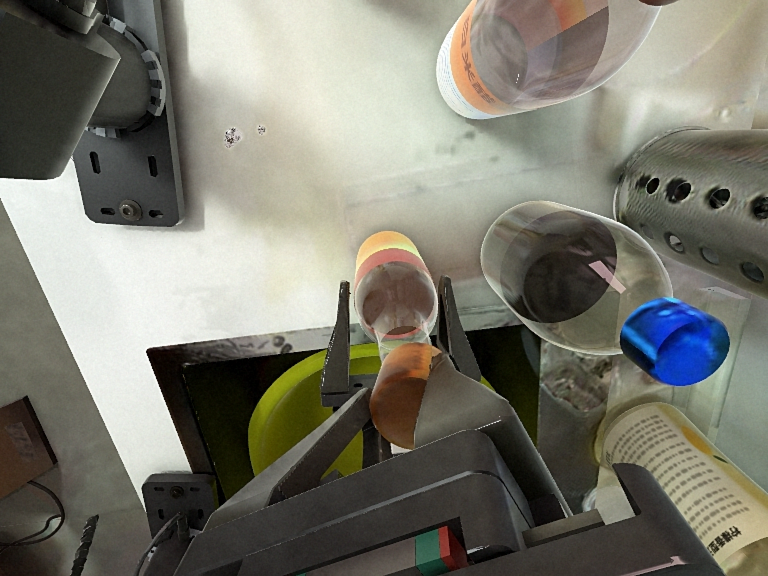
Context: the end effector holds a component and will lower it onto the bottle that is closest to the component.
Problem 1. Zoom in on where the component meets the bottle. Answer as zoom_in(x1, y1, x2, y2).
zoom_in(340, 300, 510, 470)
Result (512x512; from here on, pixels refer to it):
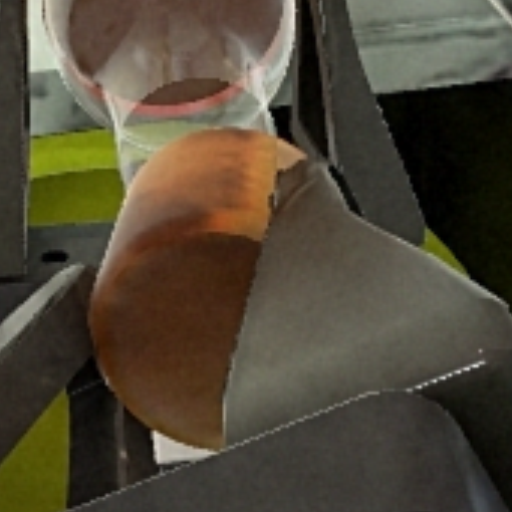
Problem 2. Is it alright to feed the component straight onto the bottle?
No. Swing the component's back end 9° to the right and 10° away from the viewer, pivoting on its leading end. Shift the component 2 mm to the left. Then guide it straight on.
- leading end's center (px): [231, 233]
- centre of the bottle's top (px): [197, 150]
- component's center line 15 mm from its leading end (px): [225, 285]
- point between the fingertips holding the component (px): [210, 247]
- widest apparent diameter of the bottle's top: 162 px
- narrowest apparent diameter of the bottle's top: 141 px
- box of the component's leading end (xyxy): [121, 127, 345, 334]
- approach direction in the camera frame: [-0.05, -0.35, 0.94]
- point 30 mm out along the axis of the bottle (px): [220, 261]
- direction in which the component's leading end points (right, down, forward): [0.14, -0.23, 0.96]
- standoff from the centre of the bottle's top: 23 mm
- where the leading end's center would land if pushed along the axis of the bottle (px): [212, 150]
